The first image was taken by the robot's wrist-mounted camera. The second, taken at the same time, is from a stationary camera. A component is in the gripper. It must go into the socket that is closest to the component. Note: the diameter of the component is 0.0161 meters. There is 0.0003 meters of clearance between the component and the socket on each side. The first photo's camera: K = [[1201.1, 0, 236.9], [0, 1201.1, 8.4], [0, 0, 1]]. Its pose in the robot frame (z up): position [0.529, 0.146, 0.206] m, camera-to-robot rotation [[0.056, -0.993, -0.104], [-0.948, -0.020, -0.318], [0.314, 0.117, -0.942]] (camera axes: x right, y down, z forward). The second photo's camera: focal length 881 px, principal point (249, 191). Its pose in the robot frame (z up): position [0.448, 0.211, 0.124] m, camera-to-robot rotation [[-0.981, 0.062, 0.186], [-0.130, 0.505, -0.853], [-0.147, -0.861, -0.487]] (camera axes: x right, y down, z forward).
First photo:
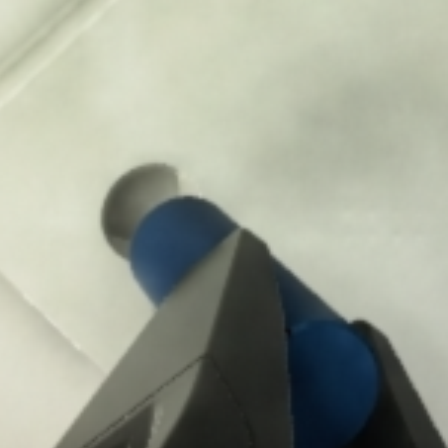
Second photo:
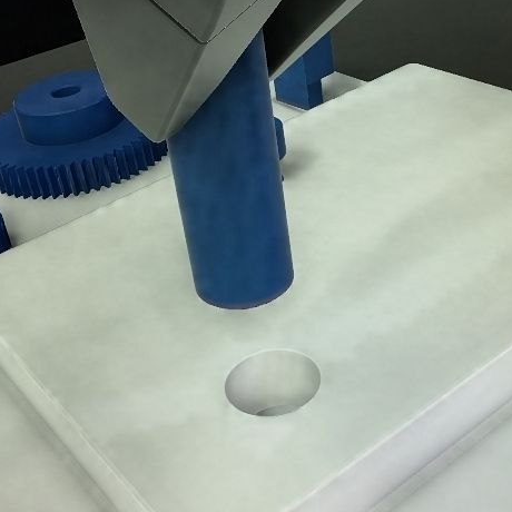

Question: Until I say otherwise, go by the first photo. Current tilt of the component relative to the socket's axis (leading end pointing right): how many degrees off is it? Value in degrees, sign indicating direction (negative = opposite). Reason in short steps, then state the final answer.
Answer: Leading end at (181, 248)
30 mm back along its center line: (252, 326)
If it were straight, that would be at (248, 323)
The difference has a component of 4.8 px right
At about 7.8 px/mm, that's 4.8 / 7.8 = 0.6 mm
Its rear end leans asin(0.6 / 30) = 1° that way, so its leading end points left
So: -1
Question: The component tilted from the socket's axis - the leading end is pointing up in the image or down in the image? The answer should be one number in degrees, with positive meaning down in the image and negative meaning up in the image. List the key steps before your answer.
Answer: Leading end at (181, 248)
30 mm back along its center line: (252, 326)
If it were straight, that would be at (248, 323)
The difference has a component of 3.3 px down in the image
At about 7.85 px/mm, that's 3.3 / 7.85 = 0.4 mm
Its rear end leans asin(0.4 / 30) = 1° that way, so its leading end points up in the image
So: -1
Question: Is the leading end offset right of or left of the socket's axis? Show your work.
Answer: Leading end at (181, 248), socket at (152, 214)
Gap along the axis ≈ 22.5 mm
Pushed straight in, it lands at (144, 206)
Its miss has a component of 7.9 px left
Scale that way ≈ 5.97 px/mm
Offset = 7.9 / 5.97 = 1.3 mm
So: left
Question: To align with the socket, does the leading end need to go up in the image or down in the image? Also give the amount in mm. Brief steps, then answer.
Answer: Leading end at (181, 248), socket at (152, 214)
Gap along the axis ≈ 22.5 mm
Pushed straight in, it lands at (144, 206)
Its miss has a component of 8.4 px up in the image
Scale that way ≈ 5.94 px/mm
Offset = 8.4 / 5.94 = 1.4 mm
So: 1.4 mm down
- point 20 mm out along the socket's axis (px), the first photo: (185, 252)
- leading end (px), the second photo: (244, 281)
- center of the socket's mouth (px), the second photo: (272, 380)
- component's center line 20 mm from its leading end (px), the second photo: (227, 172)
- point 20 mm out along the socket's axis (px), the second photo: (256, 288)
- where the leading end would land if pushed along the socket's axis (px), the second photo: (264, 386)
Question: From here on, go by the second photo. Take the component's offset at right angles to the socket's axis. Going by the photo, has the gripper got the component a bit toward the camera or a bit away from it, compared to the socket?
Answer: A bit toward the camera, 1.1 mm.
